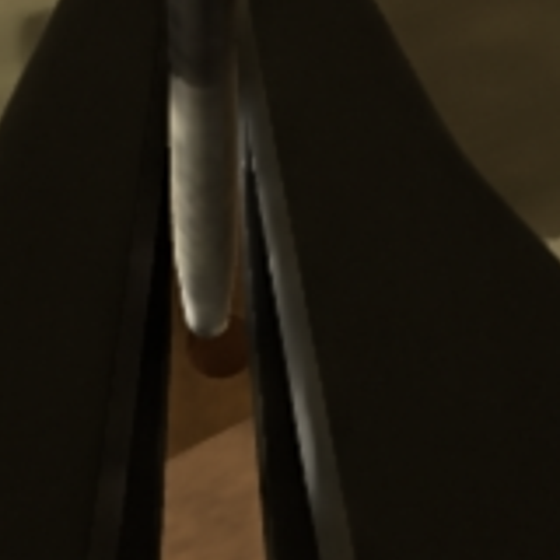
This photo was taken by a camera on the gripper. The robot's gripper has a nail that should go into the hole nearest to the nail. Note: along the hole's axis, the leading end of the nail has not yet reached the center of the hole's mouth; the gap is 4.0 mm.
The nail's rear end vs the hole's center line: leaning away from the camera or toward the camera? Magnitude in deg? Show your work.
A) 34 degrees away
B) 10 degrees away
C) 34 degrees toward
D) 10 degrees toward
If it were straight, the nail would be seen about 32° from end-on
It's seen about 22° from end-on
Its rear end leans 32 - 22 = 10° toward the camera, so its leading end points away from the camera
Final answer: D
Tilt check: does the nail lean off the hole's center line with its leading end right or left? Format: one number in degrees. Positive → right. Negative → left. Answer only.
-6
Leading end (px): (207, 317)
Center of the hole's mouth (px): (220, 345)
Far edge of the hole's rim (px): (211, 314)
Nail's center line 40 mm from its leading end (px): (202, 67)
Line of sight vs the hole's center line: 32 degrees
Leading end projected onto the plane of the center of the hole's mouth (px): (215, 344)
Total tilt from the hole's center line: 13 degrees
